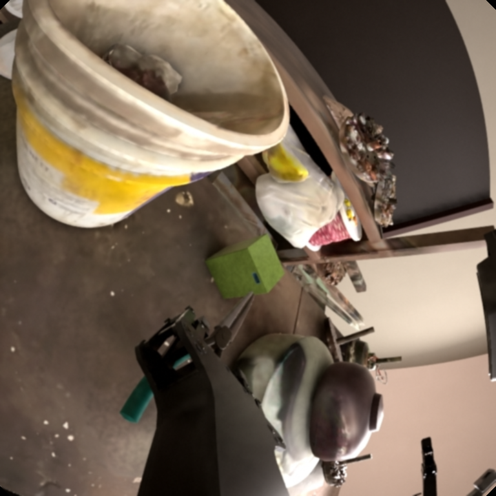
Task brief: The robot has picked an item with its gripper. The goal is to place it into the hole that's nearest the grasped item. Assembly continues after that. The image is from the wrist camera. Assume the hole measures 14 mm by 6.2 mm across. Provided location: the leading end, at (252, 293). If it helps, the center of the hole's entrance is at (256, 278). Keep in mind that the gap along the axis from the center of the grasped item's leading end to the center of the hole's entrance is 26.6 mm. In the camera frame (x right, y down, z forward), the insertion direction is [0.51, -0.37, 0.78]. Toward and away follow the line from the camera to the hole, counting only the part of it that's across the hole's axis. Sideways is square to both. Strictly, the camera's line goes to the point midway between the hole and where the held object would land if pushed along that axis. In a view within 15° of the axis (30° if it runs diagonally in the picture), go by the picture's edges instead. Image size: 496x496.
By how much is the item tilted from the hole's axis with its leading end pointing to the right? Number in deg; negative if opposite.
-5
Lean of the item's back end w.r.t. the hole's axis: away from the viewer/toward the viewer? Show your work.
If it were straight, the item would be seen about 46° from end-on
It's seen about 32° from end-on
Its back end leans 46 - 32 = 14° toward the viewer, so its leading end points away from the viewer
So: toward
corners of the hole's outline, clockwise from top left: (251, 273), (255, 272), (260, 282), (256, 283)
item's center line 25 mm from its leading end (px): (245, 303)
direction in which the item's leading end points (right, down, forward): [0.32, -0.27, 0.91]
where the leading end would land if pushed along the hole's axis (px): (263, 281)
